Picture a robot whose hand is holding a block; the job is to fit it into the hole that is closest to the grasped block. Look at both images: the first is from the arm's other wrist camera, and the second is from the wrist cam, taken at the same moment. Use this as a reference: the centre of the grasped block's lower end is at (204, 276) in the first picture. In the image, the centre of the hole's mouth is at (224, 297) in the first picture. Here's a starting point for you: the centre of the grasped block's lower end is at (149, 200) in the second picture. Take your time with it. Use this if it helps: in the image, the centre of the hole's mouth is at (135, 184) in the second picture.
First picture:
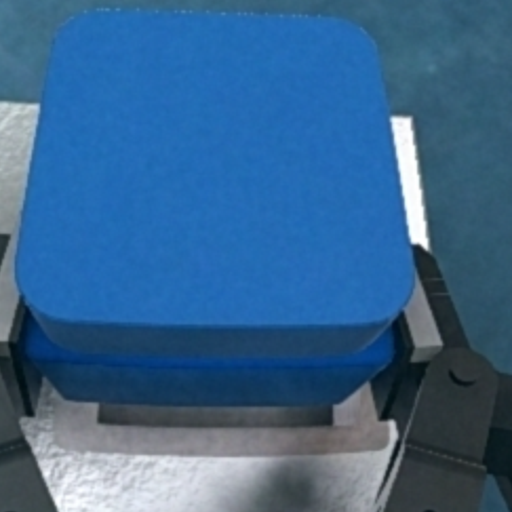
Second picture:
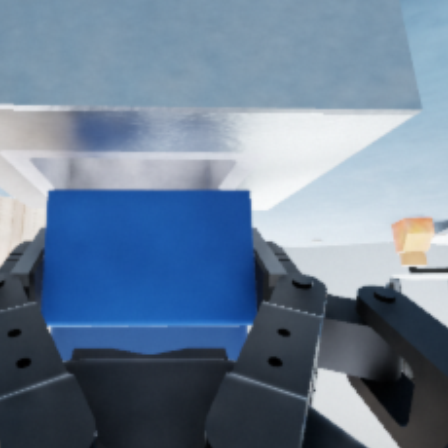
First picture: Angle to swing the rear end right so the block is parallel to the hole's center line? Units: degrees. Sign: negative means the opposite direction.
0

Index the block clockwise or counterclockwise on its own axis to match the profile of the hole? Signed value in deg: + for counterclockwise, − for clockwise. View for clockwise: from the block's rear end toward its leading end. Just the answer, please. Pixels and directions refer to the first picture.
0

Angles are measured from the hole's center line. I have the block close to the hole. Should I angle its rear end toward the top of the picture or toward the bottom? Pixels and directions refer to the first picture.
Bottom

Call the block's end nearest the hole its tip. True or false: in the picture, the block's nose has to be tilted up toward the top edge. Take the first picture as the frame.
True

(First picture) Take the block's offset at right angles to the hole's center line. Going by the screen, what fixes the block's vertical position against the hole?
Bring it lower

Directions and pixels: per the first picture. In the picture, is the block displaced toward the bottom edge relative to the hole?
No

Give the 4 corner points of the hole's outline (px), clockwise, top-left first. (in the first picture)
(101, 172), (344, 179), (361, 424), (83, 423)

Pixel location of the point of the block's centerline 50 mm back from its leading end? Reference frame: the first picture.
(215, 170)

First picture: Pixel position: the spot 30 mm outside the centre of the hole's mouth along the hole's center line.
(234, 261)

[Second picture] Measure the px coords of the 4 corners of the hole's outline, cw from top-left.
(26, 157), (238, 159), (208, 202), (66, 200)

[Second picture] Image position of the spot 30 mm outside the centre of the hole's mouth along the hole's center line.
(134, 266)

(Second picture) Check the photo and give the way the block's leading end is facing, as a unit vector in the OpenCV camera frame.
[0.00, -0.98, 0.22]

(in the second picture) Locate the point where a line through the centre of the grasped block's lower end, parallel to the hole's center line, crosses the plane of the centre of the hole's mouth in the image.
(149, 186)

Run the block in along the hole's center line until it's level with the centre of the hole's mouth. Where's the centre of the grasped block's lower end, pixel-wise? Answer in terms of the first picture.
(203, 282)
